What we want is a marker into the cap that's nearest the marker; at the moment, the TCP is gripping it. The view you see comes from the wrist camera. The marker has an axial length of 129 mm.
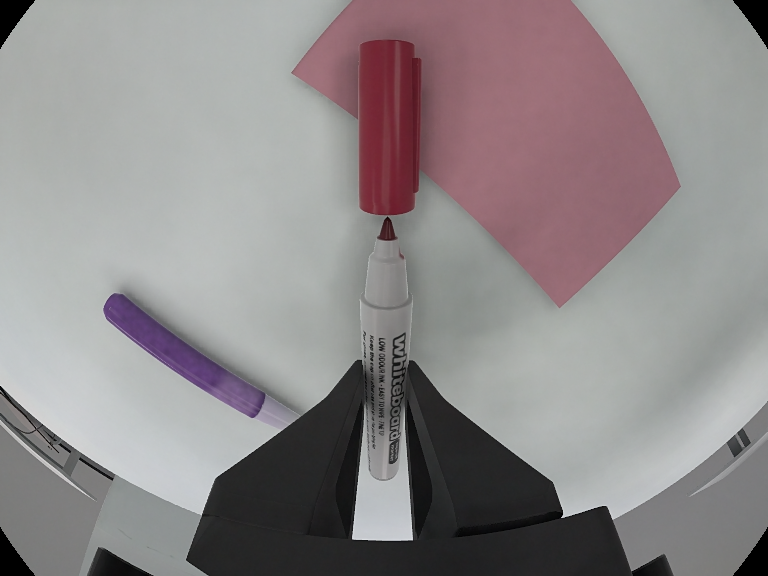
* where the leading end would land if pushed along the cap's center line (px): (387, 207)
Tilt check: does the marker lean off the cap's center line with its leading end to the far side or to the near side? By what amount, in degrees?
7° to the far side
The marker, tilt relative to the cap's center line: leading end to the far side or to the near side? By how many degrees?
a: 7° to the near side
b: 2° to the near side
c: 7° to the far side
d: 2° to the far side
c
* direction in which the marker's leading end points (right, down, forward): [0.01, -0.89, -0.46]
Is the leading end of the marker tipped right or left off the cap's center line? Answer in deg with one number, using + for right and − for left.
1
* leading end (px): (387, 216)
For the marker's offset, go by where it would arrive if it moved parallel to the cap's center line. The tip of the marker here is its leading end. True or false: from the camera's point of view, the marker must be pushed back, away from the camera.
True
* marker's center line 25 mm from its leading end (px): (386, 296)
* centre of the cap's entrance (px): (387, 206)
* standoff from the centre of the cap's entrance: 2.5 mm
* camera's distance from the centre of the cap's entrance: 8.7 cm
